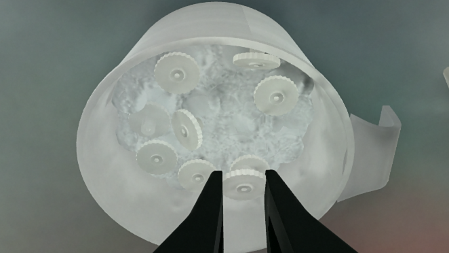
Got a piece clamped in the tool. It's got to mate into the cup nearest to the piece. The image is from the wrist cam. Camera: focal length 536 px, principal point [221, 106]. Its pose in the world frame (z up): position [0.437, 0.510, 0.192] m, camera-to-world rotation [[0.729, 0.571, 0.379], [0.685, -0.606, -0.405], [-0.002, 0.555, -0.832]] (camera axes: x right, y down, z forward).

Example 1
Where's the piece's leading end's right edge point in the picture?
[251, 169]

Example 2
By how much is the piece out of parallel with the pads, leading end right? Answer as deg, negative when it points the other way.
0

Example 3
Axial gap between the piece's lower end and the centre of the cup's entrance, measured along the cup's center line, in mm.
5.3 mm

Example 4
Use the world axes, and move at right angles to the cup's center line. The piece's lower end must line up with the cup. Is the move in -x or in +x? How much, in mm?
-x, 5.7 mm

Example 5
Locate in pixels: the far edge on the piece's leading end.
[243, 173]

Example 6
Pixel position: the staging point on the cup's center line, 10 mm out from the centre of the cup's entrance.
[215, 182]

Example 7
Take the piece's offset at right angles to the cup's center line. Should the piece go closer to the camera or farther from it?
Farther

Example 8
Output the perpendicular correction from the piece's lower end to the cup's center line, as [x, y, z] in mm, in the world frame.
[-5.7, -7.2, 0.0]

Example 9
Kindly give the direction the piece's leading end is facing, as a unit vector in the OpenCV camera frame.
[-0.01, -0.77, 0.64]

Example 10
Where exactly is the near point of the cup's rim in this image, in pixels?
[211, 44]

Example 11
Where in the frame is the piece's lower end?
[243, 169]

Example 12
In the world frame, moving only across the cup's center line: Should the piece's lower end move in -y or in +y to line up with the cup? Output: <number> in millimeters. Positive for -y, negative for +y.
7.2

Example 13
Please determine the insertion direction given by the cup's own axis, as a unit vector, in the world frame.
[0.00, 0.00, -1.00]

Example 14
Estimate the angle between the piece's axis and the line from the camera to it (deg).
57°

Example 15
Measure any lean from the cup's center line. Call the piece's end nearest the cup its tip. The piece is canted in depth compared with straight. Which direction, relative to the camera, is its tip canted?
Toward the camera

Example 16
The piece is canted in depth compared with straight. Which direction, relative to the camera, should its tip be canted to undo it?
Away from the camera

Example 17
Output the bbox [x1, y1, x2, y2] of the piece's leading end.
[235, 165, 251, 173]

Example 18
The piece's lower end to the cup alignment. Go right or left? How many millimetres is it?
Left, 9.2 mm

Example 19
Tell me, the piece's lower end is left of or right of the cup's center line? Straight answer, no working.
Right

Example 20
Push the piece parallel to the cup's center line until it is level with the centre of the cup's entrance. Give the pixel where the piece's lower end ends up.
[242, 159]
